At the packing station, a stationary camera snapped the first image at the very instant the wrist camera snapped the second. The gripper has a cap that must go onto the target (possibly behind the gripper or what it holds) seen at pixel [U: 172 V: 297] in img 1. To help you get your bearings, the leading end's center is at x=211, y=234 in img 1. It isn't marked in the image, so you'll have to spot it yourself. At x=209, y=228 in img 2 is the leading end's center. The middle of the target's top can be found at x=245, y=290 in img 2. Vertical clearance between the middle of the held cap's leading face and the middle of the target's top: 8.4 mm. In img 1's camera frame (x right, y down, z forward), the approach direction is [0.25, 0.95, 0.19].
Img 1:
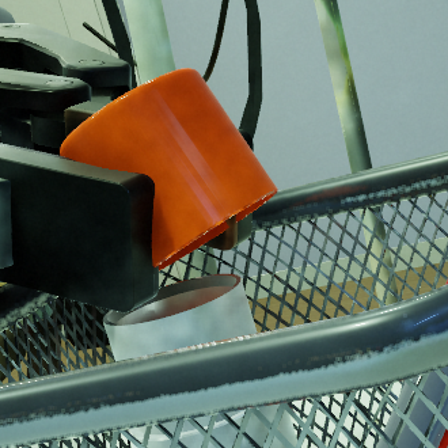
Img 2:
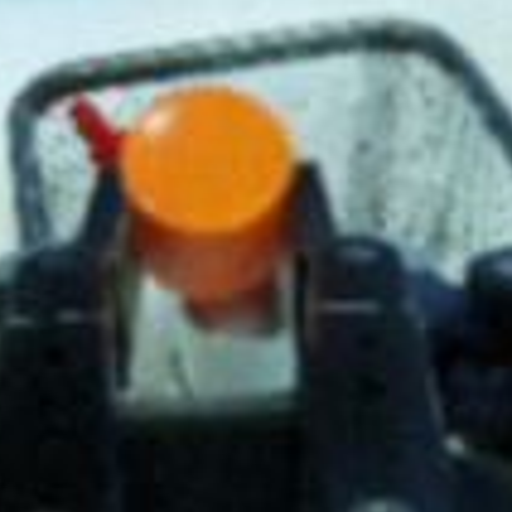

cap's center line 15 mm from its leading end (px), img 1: x=161, y=160
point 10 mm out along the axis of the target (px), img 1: x=155, y=241
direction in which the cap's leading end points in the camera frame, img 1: [0.55, 0.83, 0.02]
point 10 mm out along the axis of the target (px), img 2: x=244, y=248
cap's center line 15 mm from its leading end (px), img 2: x=207, y=186
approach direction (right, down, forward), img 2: [0.02, 0.79, 0.61]
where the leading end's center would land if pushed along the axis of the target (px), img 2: x=211, y=262
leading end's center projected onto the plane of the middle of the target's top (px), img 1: x=225, y=281

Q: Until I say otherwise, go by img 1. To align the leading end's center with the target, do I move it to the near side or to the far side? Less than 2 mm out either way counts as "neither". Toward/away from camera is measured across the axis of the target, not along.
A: neither

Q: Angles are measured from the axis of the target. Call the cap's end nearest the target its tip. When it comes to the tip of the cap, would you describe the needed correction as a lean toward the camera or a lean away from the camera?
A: Away

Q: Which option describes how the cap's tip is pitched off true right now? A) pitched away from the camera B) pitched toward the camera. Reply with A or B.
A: B

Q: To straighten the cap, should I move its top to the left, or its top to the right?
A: Top to the right

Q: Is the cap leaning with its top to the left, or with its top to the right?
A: Top to the left

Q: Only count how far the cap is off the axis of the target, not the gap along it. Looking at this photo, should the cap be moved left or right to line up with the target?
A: It should be moved left.

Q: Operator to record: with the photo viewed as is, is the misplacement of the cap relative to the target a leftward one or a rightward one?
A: Rightward

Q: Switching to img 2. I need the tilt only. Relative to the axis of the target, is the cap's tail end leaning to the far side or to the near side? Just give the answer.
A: near side

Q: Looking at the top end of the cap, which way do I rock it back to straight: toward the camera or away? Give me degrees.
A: Away from the camera, 21°
